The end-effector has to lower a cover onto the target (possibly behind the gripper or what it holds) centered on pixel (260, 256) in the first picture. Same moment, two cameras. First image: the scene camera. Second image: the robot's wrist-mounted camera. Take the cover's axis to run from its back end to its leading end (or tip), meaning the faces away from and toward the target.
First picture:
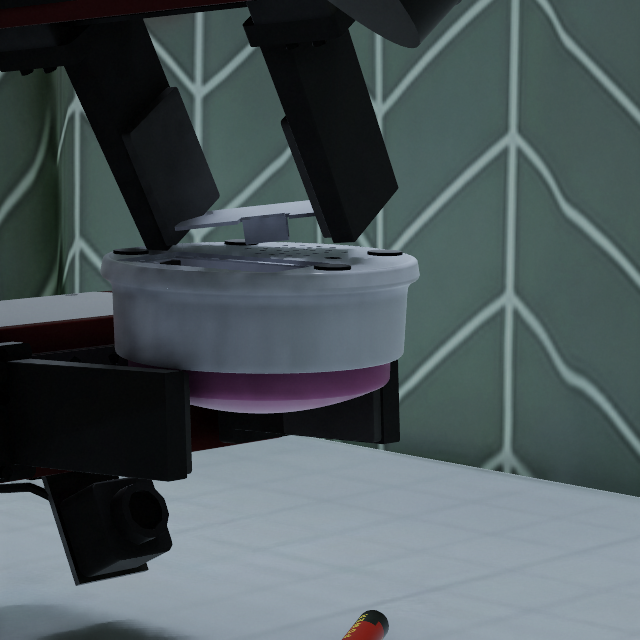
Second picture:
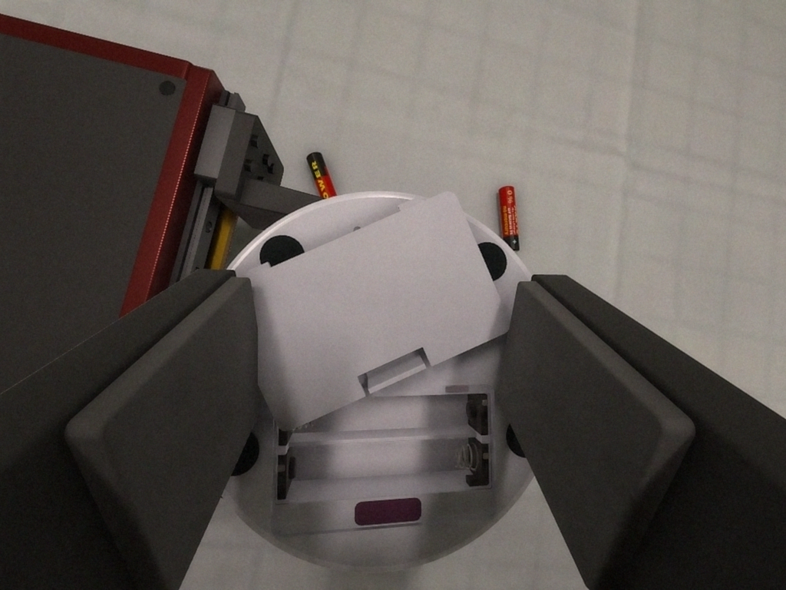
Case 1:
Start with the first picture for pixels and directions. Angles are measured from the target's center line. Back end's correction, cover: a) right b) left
a

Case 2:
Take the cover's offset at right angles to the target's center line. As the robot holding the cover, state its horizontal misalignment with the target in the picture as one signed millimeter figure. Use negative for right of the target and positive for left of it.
-1.8 mm

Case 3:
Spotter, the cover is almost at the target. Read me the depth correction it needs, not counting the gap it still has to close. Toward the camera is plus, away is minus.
+3.2 mm

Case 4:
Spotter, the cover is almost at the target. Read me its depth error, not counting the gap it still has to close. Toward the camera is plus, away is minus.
-3.2 mm
